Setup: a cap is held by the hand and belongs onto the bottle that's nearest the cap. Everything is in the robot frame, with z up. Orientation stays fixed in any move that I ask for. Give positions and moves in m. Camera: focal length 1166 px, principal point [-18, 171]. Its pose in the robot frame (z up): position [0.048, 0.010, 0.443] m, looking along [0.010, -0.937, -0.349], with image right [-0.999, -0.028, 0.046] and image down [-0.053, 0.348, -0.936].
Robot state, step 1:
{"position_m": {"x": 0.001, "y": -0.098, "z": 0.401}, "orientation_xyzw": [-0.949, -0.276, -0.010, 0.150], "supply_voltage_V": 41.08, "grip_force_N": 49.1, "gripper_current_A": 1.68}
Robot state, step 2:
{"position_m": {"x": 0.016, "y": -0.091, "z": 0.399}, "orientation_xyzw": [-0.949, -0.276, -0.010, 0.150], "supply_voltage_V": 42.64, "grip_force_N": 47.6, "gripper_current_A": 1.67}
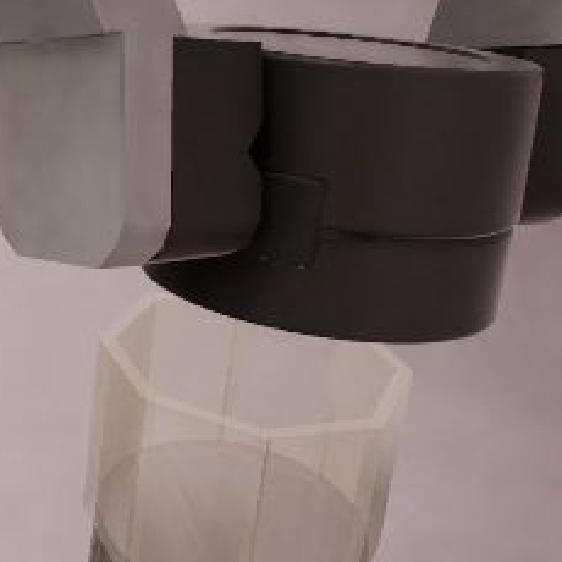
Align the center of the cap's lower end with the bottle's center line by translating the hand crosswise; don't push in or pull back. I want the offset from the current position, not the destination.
{"x": 0.005, "y": 0.003, "z": 0.000}
